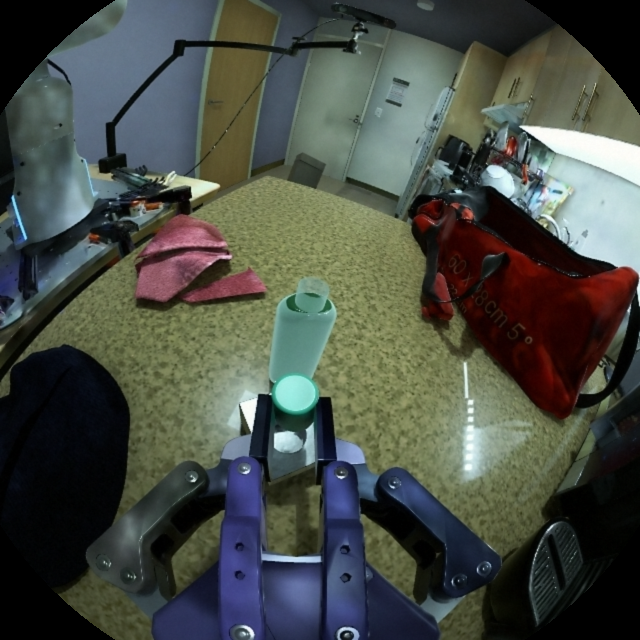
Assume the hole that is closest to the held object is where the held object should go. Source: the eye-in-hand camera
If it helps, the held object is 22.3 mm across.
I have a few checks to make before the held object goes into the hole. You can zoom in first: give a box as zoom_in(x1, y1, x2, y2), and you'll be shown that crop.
zoom_in(220, 360, 320, 460)
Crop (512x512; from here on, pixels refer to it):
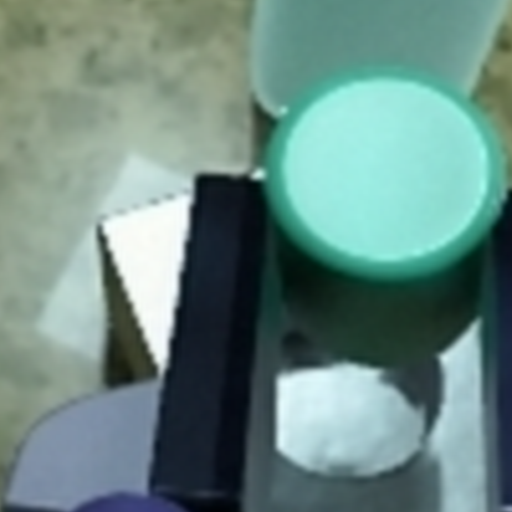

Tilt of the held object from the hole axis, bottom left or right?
Right

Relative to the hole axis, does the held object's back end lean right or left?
Left

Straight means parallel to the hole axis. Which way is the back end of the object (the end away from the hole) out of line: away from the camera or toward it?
Toward it

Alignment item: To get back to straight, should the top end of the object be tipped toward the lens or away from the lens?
The top end should be tipped 2° away from the lens.

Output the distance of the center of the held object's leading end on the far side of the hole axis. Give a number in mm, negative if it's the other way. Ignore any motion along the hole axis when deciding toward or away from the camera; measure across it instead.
1.5

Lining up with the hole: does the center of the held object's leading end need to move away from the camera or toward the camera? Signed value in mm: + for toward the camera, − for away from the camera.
1.5
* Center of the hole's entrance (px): (344, 380)
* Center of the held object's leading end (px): (383, 272)
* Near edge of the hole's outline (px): (309, 468)
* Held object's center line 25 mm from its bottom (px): (384, 168)
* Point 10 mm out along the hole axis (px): (354, 356)
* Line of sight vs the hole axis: 18°
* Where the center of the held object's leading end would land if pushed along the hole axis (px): (345, 368)
